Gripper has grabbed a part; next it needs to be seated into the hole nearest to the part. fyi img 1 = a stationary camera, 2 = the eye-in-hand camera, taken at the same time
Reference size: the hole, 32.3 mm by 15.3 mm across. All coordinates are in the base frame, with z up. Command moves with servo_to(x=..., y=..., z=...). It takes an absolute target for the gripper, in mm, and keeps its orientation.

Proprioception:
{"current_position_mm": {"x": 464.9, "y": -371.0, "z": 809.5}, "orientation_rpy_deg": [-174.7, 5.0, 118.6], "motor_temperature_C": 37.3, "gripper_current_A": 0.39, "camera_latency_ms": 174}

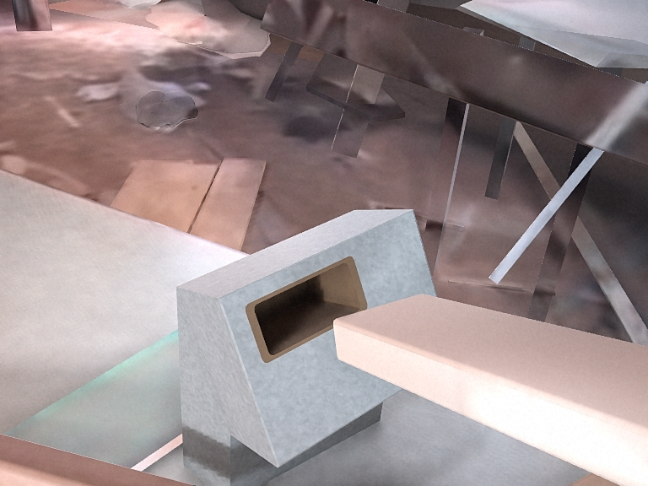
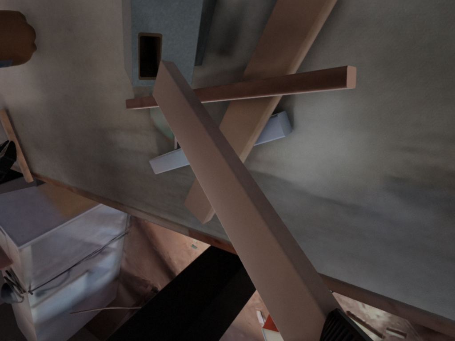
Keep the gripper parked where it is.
servo_to(x=464.9, y=-371.0, z=809.5)
